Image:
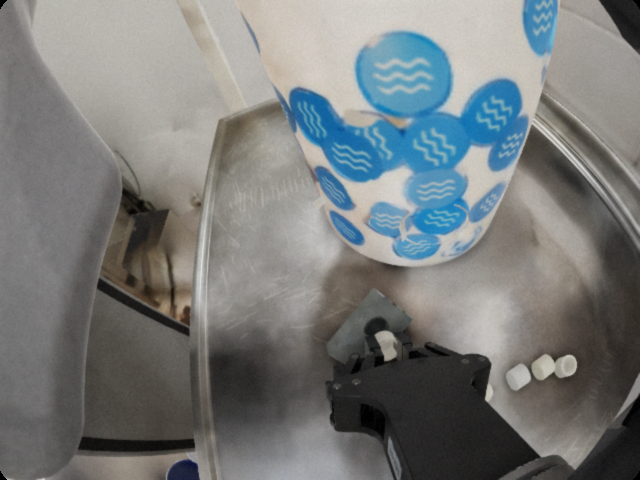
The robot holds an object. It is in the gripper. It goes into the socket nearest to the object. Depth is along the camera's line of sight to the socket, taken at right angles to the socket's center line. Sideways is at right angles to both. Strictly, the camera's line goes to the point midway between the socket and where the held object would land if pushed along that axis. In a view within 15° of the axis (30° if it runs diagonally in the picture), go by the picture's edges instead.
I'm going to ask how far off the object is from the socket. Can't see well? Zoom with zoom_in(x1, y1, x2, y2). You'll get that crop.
zoom_in(320, 310, 420, 410)
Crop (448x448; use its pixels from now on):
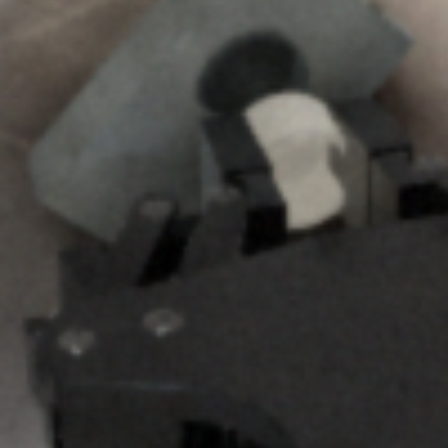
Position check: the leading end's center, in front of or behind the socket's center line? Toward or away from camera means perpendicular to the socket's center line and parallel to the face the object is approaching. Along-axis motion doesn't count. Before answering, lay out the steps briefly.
Leading end at [281, 139], socket at [253, 85]
Gap along the axis ≈ 0.6 mm
Pushed straight in, it lands at [280, 137]
Its miss has a component of 58.4 px away from the viewer
Scale that way ≈ 5.06 px/mm
Offset = 58.4 / 5.06 = 11.5 mm
=> Behind
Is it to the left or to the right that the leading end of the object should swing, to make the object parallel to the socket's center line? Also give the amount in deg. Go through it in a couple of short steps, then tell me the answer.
Leading end at [281, 139]
10 mm back along its center line: [295, 168]
If it were straight, that would be at [298, 166]
The difference has a component of 3.5 px to the left
At about 6.26 px/mm, that's 3.5 / 6.26 = 0.6 mm
Its tail end leans asin(0.6 / 10) = 3° that way, so its leading end points to the right
=> Left, 3 degrees
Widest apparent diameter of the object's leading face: 111 px
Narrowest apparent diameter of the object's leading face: 91 px
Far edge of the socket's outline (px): [280, 126]
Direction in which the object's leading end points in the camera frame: [-0.03, -0.13, 0.99]
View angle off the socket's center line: 29 degrees
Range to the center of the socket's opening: 20.5 cm
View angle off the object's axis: 32 degrees
